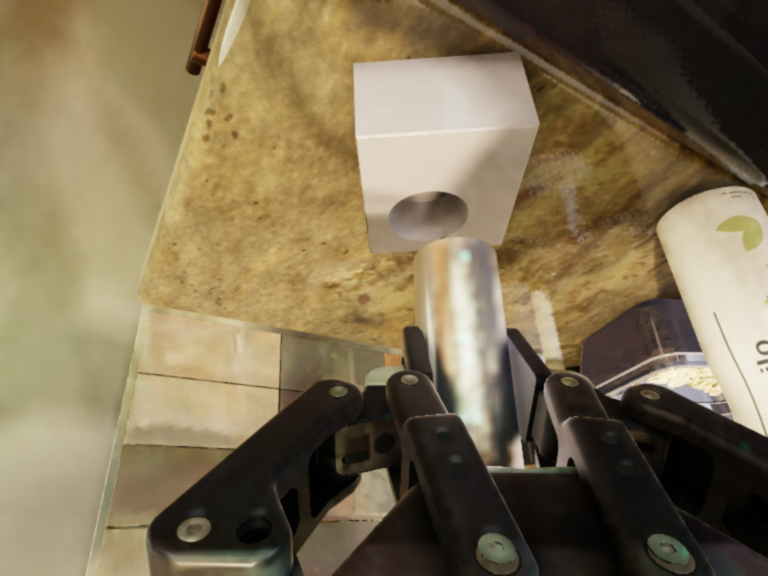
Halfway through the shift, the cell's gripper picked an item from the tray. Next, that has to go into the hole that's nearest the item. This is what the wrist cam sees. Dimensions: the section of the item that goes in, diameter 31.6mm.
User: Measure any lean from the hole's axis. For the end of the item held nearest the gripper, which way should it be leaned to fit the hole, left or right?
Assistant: right
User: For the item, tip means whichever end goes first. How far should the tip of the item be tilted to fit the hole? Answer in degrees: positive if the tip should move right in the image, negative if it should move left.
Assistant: -3.0°
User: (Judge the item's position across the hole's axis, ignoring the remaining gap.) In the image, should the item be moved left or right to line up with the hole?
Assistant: Left
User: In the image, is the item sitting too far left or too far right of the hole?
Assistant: Right
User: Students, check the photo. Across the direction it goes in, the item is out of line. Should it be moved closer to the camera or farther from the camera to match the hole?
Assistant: Farther
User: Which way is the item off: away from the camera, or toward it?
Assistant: toward
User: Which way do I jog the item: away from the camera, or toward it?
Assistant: away
